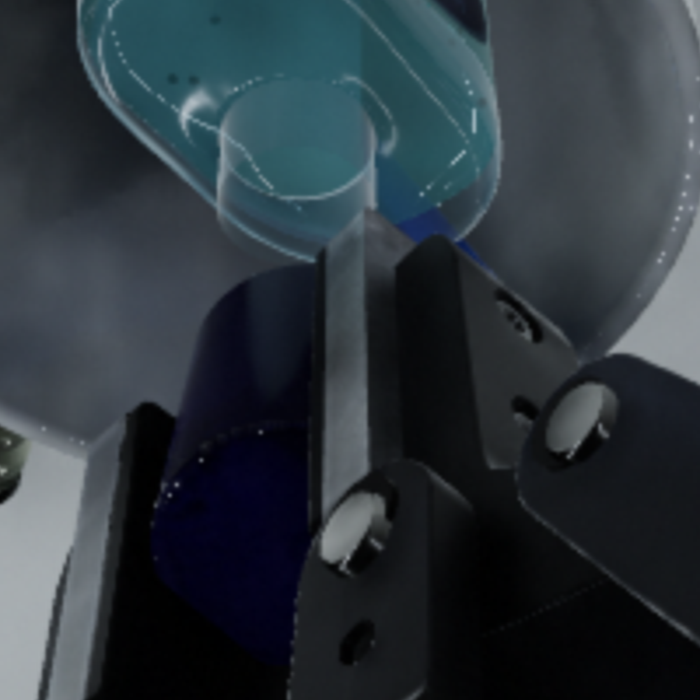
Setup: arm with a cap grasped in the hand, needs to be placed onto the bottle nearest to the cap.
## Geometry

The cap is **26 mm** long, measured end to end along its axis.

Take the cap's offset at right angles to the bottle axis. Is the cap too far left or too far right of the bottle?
right
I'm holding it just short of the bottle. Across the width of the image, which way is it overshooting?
To the right.
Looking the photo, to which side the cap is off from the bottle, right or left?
Right
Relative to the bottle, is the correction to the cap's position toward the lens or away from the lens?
Toward the lens
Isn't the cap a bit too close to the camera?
No
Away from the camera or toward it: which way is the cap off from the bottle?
away
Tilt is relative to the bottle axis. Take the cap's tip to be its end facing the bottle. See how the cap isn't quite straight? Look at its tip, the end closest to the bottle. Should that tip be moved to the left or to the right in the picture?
Left
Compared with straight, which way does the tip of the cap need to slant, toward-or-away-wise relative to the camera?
Toward the camera
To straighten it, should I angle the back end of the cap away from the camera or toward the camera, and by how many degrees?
Away from the camera, 14.4 degrees
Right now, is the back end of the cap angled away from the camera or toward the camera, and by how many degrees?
Toward the camera, 14.4 degrees
